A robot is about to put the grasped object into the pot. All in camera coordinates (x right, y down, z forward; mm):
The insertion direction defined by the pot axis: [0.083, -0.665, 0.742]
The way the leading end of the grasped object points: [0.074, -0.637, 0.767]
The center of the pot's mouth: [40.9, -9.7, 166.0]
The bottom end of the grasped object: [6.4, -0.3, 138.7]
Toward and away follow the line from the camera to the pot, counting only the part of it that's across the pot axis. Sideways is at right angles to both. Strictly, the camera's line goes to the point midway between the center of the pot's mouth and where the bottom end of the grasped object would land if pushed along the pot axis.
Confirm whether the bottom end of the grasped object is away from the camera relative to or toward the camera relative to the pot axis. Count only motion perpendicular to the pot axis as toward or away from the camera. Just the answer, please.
Toward

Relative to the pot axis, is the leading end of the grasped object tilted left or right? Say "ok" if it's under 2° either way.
ok

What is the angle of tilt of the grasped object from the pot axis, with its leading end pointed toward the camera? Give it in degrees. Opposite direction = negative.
-2.1

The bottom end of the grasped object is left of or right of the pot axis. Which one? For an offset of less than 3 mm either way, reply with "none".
Left
